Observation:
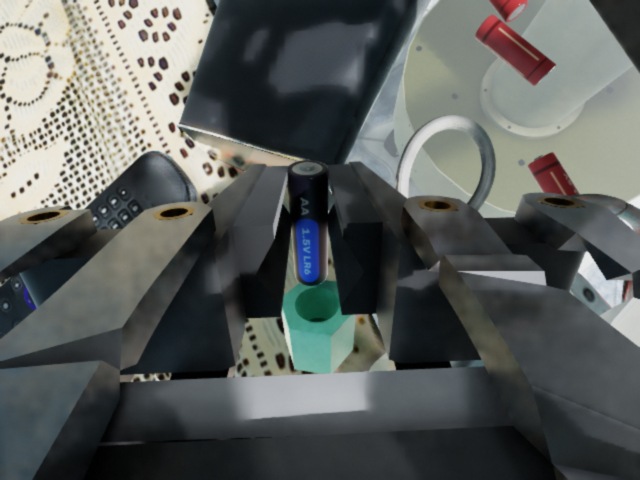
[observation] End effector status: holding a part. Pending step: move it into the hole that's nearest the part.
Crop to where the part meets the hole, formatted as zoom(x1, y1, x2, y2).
zoom(210, 140, 430, 360)
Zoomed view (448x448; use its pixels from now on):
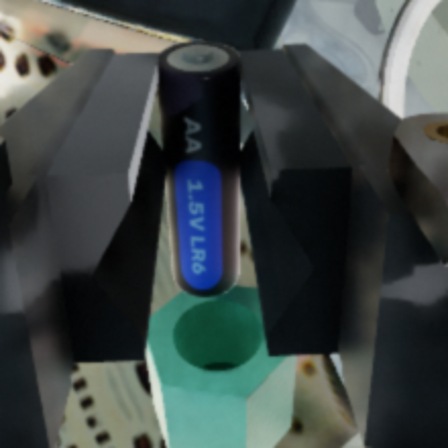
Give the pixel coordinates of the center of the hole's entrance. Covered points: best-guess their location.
(217, 333)
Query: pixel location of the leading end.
(206, 274)
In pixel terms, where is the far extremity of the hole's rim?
(215, 300)
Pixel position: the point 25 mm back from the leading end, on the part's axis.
(202, 177)
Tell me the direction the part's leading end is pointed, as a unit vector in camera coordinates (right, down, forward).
[0.01, 0.79, 0.61]
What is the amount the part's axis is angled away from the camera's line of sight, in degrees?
46
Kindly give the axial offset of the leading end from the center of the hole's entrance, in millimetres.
7.9
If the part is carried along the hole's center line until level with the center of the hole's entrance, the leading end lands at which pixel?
(207, 300)
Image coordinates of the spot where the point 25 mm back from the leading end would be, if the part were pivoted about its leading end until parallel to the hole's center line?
(200, 179)
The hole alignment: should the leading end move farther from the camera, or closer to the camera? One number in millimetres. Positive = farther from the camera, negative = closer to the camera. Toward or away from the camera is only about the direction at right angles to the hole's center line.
-9.3
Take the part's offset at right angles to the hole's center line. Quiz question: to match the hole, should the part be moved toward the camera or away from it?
Toward it
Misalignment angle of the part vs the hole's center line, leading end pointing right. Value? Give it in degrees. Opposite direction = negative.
-1
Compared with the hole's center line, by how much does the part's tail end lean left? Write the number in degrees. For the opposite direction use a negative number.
-1
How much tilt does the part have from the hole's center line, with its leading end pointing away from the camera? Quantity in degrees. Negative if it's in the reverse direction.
-1
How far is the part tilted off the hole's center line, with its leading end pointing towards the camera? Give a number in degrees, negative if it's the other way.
1
